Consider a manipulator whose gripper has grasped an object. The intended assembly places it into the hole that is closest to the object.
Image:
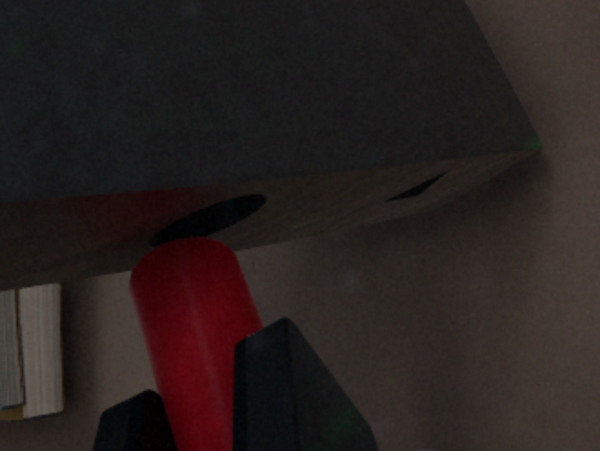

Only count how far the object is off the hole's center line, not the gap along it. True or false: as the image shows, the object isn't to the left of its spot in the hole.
False
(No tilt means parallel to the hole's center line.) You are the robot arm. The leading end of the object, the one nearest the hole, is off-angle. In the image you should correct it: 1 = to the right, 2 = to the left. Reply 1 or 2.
2
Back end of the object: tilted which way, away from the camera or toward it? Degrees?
Toward the camera, 24°
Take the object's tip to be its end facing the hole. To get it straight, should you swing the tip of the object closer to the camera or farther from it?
closer
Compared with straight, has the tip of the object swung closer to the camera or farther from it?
farther
